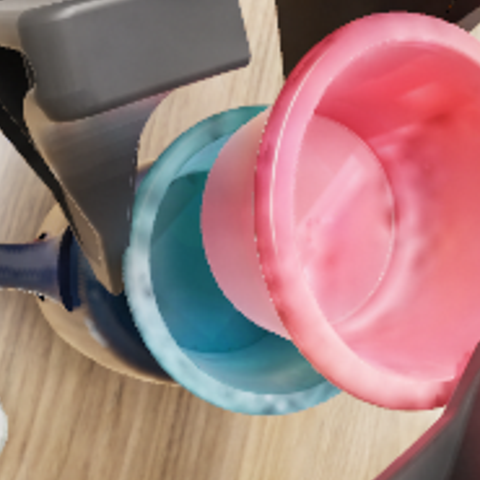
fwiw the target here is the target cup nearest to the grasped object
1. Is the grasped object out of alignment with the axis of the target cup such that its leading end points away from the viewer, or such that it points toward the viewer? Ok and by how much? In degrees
2° toward
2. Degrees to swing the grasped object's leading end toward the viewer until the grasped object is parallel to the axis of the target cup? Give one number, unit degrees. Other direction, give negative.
-2
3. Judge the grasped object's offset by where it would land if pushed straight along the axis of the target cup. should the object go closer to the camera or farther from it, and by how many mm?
closer to the camera, 3 mm
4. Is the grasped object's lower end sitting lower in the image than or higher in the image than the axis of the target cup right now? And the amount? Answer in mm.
8 mm higher
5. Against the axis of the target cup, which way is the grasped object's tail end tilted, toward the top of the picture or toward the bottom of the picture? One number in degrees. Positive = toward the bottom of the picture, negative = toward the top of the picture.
1
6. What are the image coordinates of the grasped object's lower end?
(305, 221)
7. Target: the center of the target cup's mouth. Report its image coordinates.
(282, 259)
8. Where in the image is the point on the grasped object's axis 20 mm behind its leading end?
(356, 216)
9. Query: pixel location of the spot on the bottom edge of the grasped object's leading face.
(313, 334)
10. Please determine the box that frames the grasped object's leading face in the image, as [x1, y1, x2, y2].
[199, 108, 394, 335]
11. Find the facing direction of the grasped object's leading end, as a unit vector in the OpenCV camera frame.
[-0.48, 0.14, 0.87]
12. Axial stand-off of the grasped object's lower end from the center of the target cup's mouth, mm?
7 mm
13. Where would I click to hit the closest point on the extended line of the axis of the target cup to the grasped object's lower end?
(296, 258)
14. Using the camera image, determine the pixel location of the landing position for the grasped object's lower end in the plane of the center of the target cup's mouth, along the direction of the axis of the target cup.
(290, 223)
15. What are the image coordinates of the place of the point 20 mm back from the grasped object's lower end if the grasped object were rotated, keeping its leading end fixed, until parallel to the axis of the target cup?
(352, 214)
